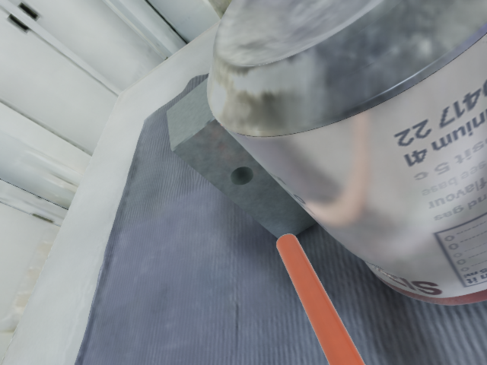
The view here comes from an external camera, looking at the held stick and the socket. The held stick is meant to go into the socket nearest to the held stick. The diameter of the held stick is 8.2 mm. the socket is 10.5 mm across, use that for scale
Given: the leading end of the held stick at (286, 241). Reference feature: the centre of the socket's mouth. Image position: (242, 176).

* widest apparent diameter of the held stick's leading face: 22 px
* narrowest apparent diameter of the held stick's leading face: 15 px
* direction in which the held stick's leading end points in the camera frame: [-0.22, -0.53, 0.82]

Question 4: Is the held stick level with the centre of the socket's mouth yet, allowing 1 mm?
no
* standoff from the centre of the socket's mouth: 35 mm
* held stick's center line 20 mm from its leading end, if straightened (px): (306, 290)
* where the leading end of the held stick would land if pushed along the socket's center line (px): (260, 179)

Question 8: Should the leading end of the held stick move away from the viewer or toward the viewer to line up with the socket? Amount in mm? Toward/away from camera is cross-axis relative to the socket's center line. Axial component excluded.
6 mm toward

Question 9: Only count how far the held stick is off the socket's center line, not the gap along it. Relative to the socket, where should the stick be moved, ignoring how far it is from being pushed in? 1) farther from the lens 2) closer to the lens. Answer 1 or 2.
2

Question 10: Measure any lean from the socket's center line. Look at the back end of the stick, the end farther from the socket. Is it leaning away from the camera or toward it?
Toward it

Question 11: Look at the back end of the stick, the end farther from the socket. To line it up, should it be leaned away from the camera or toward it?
Away
